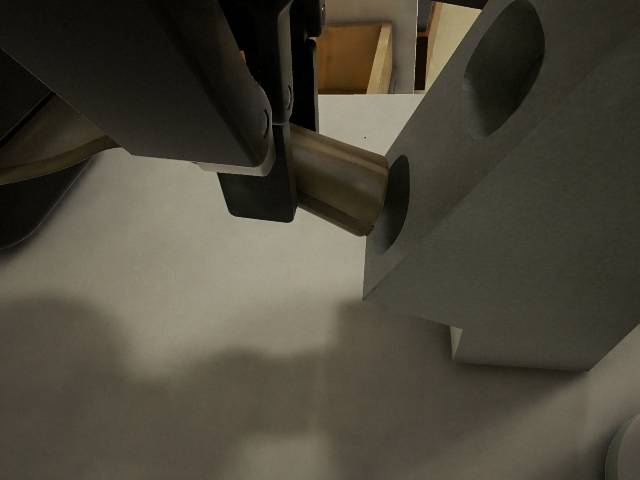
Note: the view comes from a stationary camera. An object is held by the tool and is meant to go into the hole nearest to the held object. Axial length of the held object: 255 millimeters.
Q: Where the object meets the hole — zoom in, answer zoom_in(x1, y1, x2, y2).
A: zoom_in(230, 90, 420, 280)
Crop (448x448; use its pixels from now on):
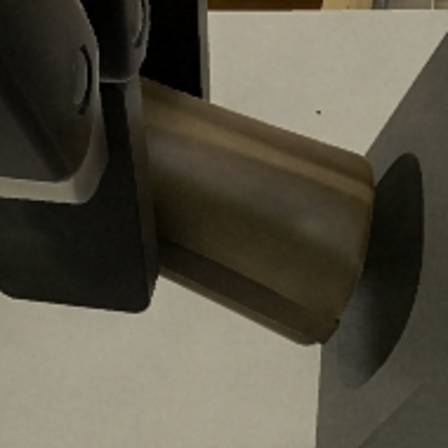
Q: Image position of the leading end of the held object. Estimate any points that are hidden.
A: (344, 254)
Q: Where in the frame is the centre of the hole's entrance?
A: (377, 269)
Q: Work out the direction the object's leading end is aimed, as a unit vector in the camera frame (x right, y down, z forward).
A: [0.92, 0.35, 0.18]
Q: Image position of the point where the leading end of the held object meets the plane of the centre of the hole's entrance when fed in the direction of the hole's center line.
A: (370, 263)
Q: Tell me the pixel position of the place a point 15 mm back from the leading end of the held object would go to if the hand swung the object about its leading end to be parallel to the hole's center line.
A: (253, 223)
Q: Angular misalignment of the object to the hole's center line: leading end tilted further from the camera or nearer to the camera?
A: Nearer
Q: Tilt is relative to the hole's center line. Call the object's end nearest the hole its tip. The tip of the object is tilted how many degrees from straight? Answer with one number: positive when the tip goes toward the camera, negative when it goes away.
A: +2°
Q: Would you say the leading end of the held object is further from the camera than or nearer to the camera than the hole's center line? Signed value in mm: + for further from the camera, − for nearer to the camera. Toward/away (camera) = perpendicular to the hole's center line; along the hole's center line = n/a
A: 4.1
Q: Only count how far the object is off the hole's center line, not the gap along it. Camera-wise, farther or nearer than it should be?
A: Farther
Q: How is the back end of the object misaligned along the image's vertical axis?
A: Tilted up
